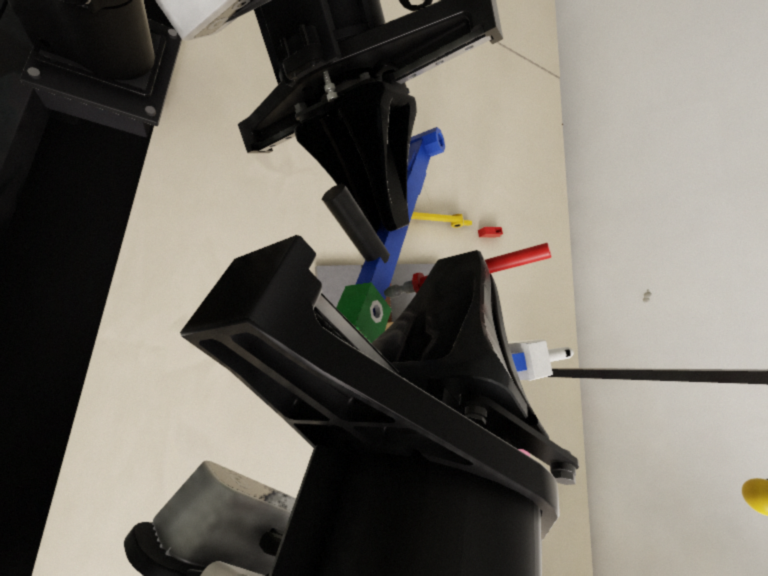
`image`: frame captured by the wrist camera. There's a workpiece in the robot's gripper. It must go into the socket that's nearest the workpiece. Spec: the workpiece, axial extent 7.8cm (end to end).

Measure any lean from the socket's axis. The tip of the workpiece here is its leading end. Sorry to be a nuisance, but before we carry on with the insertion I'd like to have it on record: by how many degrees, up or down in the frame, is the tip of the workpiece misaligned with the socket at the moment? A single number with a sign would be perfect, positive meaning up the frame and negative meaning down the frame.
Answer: -7°
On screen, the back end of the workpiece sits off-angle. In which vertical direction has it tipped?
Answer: Up
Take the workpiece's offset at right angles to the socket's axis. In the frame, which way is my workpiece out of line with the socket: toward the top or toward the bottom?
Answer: top
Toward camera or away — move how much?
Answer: 5 mm toward the camera.
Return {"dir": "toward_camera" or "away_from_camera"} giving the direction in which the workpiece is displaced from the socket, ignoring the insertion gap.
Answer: {"dir": "away_from_camera"}
